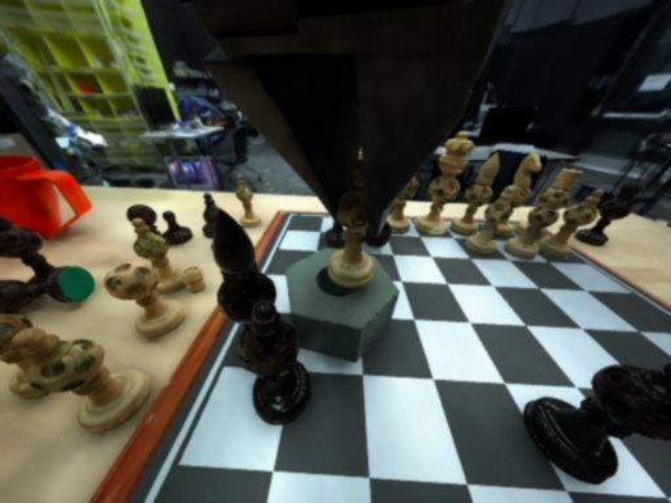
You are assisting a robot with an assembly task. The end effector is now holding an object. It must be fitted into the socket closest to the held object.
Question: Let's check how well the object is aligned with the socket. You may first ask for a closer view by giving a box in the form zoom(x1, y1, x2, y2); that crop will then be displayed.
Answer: zoom(210, 120, 430, 340)
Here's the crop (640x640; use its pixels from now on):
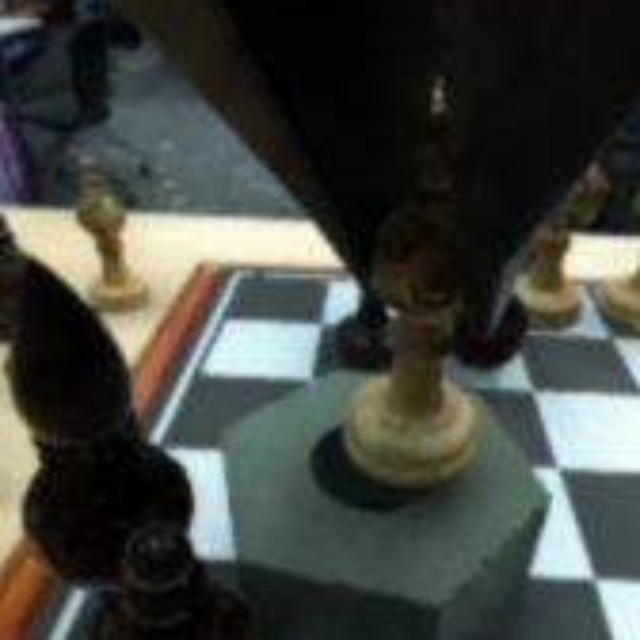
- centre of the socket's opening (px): (377, 460)
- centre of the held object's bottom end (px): (409, 444)
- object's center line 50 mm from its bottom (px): (434, 221)
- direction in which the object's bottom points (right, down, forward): [-0.04, 0.81, 0.58]
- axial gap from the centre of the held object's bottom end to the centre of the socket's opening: 4.7 mm
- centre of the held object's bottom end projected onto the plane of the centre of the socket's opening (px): (407, 460)
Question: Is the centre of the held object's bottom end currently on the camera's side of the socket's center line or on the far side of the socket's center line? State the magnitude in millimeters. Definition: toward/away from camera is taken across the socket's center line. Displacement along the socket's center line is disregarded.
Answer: far side, 0.9 mm
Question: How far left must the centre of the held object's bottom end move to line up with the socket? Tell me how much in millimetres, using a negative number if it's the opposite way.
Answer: 6.7
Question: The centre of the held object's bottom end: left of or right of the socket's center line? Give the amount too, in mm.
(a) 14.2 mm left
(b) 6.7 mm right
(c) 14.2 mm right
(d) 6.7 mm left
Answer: b
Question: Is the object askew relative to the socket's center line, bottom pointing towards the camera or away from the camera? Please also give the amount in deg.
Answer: away, 0.1°
